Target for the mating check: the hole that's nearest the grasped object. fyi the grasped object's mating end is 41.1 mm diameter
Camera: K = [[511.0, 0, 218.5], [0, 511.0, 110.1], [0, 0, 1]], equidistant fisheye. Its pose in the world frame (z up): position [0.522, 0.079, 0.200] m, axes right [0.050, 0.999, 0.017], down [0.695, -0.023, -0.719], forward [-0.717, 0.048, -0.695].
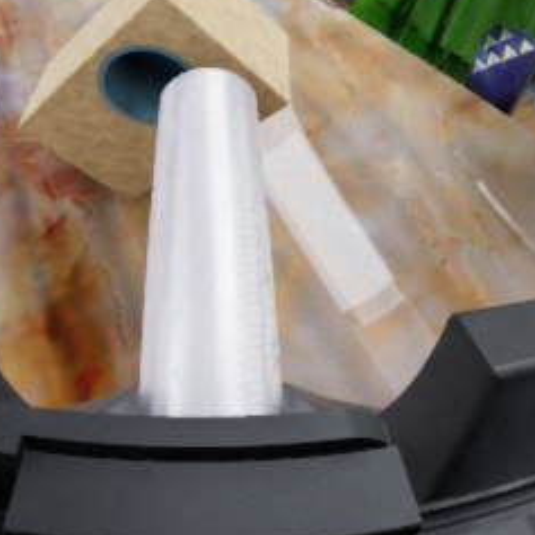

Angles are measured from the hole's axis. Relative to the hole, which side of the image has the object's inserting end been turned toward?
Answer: Left
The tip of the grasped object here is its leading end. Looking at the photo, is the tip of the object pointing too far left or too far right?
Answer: It's pointing too far left.
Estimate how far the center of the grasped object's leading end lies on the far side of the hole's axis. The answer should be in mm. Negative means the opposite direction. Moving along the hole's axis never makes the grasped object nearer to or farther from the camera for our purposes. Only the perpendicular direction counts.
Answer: -9.1
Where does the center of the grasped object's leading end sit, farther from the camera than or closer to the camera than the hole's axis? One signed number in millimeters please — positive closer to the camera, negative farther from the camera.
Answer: 9.1
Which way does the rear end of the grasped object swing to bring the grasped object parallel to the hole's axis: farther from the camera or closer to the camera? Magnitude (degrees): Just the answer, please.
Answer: 0°
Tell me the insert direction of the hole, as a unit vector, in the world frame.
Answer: [-0.99, 0.13, 0.00]
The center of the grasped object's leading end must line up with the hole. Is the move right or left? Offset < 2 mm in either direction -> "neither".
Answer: left
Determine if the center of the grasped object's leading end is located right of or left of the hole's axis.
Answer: right
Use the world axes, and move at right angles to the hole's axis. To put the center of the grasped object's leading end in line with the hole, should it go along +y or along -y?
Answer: -y
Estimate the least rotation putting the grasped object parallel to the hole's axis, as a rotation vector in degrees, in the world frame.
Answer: [0, -1, -5]
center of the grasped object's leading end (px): [208, 103]
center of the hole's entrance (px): [148, 87]
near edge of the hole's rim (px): [153, 51]
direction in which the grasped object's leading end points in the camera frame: [-0.02, -0.71, 0.71]
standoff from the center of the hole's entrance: 12.0 mm
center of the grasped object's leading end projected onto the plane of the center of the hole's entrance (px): [210, 84]
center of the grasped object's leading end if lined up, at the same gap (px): [143, 105]
